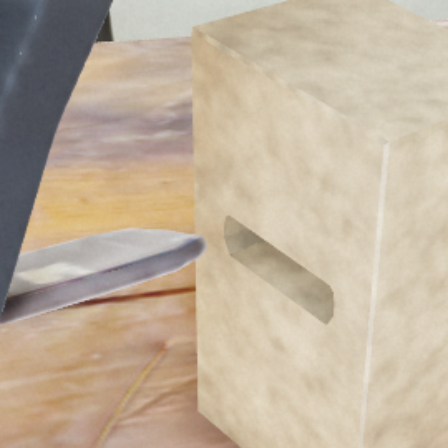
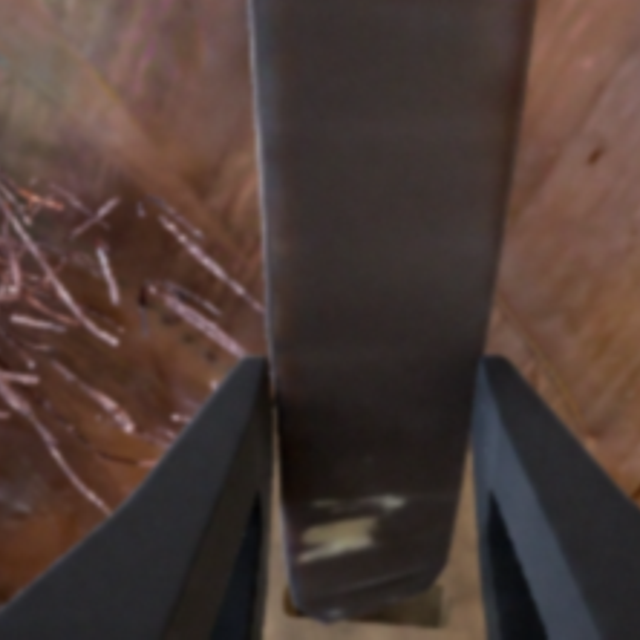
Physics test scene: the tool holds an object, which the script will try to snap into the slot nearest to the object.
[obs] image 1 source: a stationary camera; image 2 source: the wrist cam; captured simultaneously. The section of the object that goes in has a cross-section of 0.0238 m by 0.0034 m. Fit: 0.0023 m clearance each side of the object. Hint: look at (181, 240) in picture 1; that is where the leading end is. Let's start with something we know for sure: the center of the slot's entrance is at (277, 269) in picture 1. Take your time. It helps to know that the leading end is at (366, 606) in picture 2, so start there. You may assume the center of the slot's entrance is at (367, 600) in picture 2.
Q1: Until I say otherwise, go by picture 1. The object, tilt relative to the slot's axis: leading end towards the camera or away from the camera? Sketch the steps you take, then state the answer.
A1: Leading end at (181, 240)
20 mm back along its center line: (63, 273)
If it were straight, that would be at (64, 286)
The difference has a component of 4.0 px towards the camera
At about 2.92 px/mm, that's 4.0 / 2.92 = 1.4 mm
Its tail end leans asin(1.4 / 20) = 4° that way, so its leading end points away from the camera
So: Away
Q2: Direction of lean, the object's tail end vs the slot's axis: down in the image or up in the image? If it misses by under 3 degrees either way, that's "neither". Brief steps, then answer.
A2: Leading end at (181, 240)
20 mm back along its center line: (63, 273)
If it were straight, that would be at (64, 286)
The difference has a component of 12.1 px up in the image
At about 7.19 px/mm, that's 12.1 / 7.19 = 1.7 mm
Its tail end leans asin(1.7 / 20) = 5° that way, so its leading end points down in the image
So: Up
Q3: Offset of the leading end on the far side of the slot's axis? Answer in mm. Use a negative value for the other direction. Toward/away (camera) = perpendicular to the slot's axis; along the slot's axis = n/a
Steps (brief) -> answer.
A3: Picture 1: leading end at (181, 240), slot at (277, 269)
Picture 2: leading end at (366, 606), slot at (367, 600)
Let g be the gap along the axis, d the offset away from picture 1's camera, and s the offset downward in picture 1
s ≈ -10.0 mm
In picture 1 it looks 11.3 mm out along the axis: 0.85 g + 0.53 d + 0.02 s = 11.3
In picture 2 it looks -0.1 mm across the axis (right is positive): 0.78 d - 0.62 s = -0.1
Solving: g = 18.6 mm, d = -8.1 mm
So: -8.1
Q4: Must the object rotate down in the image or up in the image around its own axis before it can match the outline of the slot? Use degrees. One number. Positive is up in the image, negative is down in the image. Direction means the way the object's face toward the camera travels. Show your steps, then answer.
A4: Across its leading end, its midline runs from (179, 229) to (182, 250)
Matched to the slot, that would run from (182, 230) to (180, 249)
So it's rolled about 21° up in the image
So: -21
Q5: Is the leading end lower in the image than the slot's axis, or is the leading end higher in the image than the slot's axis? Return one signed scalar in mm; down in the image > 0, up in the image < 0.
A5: -10.0
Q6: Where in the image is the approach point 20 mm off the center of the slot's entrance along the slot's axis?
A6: (177, 313)
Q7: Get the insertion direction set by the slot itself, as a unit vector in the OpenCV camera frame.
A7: [0.71, -0.37, 0.60]
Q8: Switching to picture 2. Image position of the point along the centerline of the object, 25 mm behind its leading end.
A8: (370, 513)
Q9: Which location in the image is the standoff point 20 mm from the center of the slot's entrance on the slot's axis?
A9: (370, 526)
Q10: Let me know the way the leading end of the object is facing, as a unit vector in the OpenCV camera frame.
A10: [-0.01, 0.74, 0.67]
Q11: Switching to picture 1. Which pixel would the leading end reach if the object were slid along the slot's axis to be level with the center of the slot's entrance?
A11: (277, 201)
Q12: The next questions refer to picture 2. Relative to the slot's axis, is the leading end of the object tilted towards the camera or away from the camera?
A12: Away
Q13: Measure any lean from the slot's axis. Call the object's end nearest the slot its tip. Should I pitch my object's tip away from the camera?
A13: No.
